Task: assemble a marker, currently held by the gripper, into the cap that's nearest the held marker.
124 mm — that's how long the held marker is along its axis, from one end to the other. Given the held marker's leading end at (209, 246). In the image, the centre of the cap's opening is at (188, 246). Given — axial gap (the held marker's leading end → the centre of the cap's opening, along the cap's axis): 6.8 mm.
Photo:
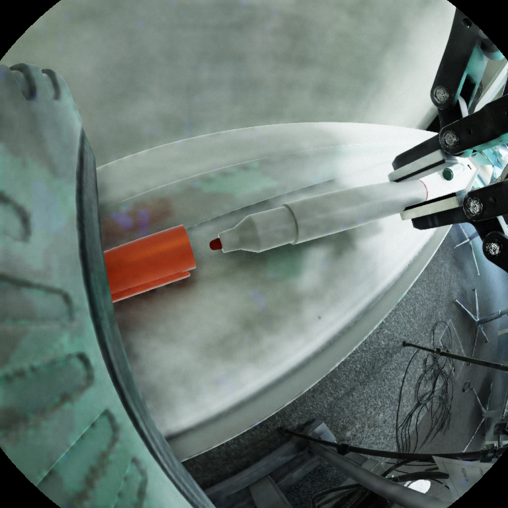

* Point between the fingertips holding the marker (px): (402, 196)
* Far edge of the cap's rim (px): (187, 247)
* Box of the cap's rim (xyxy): [183, 227, 195, 265]
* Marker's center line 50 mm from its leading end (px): (330, 213)
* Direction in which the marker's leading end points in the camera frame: [-0.93, 0.28, -0.22]
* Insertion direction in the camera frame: [-0.89, 0.30, -0.35]
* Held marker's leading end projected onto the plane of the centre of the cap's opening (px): (191, 252)
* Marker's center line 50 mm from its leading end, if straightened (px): (320, 213)

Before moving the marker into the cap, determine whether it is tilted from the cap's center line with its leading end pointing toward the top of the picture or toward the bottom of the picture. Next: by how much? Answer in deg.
Up, 1°

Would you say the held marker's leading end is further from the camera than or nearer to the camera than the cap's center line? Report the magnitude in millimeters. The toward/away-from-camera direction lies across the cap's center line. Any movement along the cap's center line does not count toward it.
Can't tell exactly from this view: somewhere between 8.0 mm nearer and 9.0 mm further. I'd look again from closer, or from another side.

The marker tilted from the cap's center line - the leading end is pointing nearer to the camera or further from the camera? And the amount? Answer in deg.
Further, 8°

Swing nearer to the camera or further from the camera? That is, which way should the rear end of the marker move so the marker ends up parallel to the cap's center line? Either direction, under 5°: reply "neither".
Further
